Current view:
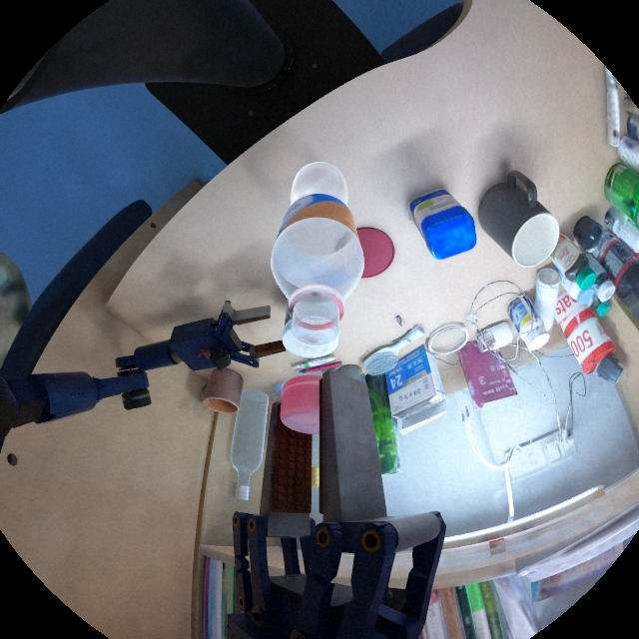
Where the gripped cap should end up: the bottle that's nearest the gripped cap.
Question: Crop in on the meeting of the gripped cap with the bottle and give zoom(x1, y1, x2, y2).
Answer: zoom(200, 270, 400, 470)
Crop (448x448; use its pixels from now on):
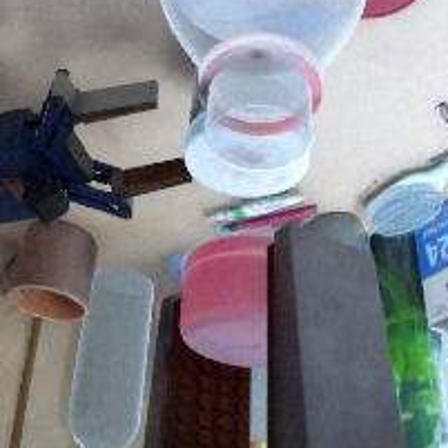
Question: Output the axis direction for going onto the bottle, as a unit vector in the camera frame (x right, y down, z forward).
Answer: [0.01, -0.73, 0.68]
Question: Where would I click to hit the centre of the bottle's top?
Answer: [259, 139]
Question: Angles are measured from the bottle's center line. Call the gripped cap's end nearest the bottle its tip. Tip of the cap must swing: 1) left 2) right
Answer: 1
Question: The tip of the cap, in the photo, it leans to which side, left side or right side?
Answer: right
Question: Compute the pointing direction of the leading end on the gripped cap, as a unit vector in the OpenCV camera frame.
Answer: [0.05, -0.72, 0.69]
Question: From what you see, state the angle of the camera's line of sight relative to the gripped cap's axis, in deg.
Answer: 62°
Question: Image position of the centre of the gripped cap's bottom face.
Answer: [260, 272]
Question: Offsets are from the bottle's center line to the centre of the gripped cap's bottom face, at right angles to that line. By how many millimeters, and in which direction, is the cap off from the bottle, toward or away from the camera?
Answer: 4.4 mm away from the camera
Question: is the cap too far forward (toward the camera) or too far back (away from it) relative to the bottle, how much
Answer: too far back, 4.4 mm
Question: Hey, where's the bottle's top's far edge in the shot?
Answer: [258, 172]
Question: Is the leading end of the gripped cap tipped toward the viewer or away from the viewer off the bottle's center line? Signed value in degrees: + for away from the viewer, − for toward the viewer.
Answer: 1
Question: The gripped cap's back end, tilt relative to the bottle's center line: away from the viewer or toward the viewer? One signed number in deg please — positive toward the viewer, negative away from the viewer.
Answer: 1
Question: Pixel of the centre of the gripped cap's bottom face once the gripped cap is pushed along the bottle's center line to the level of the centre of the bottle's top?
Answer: [262, 151]
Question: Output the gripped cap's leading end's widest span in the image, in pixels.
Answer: 150 px
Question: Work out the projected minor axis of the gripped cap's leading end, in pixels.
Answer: 70 px
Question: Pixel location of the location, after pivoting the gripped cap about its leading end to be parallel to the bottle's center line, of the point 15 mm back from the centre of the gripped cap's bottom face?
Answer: [259, 338]
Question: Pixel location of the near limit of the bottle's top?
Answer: [259, 101]
